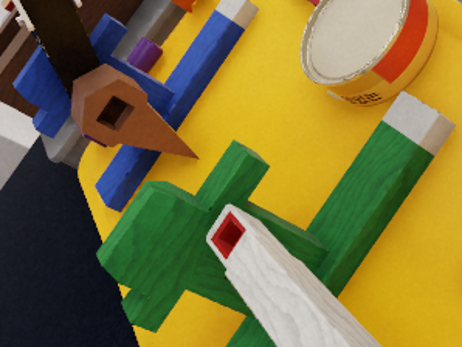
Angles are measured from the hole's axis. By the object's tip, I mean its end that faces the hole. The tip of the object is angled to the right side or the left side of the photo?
It is angled to the right side.

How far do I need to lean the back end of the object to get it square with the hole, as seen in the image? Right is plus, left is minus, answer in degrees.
4°

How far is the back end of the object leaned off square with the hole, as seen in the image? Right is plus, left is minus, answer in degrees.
-4°

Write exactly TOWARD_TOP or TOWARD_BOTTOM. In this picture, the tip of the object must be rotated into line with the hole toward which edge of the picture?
TOWARD_TOP

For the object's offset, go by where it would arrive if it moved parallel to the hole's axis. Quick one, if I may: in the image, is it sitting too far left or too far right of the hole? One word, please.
right

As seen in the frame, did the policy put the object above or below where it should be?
Above
